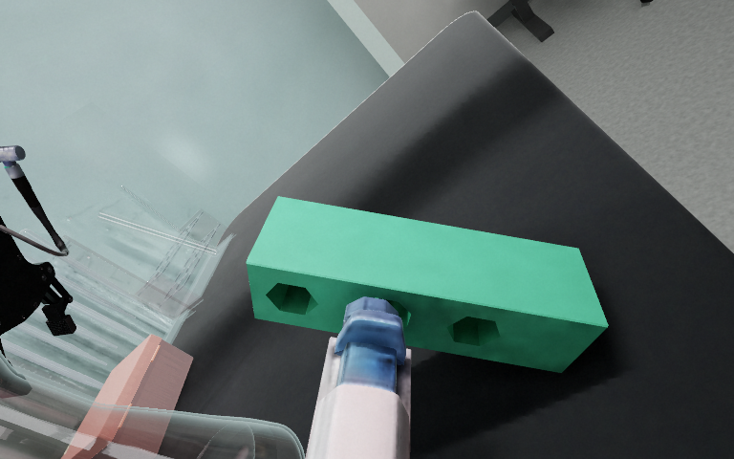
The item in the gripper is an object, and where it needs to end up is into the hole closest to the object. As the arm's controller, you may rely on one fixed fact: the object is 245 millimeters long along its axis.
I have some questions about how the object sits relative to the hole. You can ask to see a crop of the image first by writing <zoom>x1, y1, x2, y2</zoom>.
<zoom>240, 209, 490, 459</zoom>
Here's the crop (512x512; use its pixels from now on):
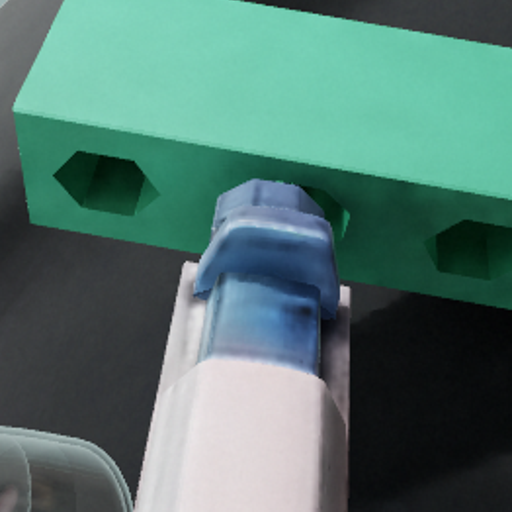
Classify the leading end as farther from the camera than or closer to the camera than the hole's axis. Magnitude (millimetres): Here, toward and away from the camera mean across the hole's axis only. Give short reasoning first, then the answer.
Leading end at (269, 216), hole at (291, 218)
Gap along the axis ≈ 4.7 mm
Pushed straight in, it lands at (272, 192)
Its miss has a component of 22.2 px closer to the camera
Scale that way ≈ 3.5 px/mm
Offset = 22.2 / 3.5 = 6.3 mm
So: Closer, 6.3 mm
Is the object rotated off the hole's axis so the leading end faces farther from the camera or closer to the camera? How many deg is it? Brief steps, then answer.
If it were straight, the object would be seen about 56° from end-on
It's seen about 49° from end-on
Its rear end leans 56 - 49 = 7° closer to the camera, so its leading end points farther from the camera
So: Farther, 7°
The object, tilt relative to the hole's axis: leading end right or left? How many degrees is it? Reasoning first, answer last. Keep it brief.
Leading end at (269, 216)
30 mm back along its center line: (250, 393)
If it were straight, that would be at (242, 404)
The difference has a component of 7.0 px right
At about 7.55 px/mm, that's 7.0 / 7.55 = 0.9 mm
Its rear end leans asin(0.9 / 30) = 2° that way, so its leading end points left
So: Left, 2°
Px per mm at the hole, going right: 5.8
